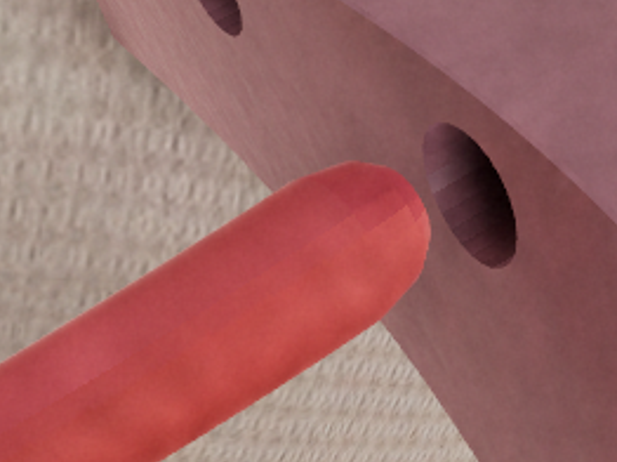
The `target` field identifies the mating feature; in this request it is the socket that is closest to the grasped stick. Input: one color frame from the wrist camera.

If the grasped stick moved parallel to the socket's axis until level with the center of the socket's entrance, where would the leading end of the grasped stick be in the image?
(467, 171)
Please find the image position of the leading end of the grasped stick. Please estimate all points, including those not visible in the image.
(397, 210)
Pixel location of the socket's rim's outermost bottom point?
(502, 268)
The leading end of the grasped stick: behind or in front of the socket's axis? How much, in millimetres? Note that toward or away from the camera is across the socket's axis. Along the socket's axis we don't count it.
2 mm in front
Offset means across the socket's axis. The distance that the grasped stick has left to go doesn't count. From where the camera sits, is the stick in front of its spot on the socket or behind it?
in front
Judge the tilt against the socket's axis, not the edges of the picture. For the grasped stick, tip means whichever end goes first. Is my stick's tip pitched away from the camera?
Yes.
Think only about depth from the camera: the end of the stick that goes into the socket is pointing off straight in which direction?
Away from the camera
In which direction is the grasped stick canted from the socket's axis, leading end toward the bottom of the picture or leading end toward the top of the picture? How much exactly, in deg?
3° up
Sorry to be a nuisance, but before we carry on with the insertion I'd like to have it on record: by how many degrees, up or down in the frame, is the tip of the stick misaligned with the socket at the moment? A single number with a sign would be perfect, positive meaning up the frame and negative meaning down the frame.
+3°
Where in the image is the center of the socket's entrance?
(468, 196)
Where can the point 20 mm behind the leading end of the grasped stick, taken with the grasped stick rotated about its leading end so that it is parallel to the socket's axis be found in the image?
(230, 300)
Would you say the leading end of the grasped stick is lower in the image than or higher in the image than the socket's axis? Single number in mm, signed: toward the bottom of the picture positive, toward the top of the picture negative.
-2
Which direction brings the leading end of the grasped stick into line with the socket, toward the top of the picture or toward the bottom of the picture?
down
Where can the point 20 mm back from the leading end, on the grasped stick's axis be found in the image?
(246, 306)
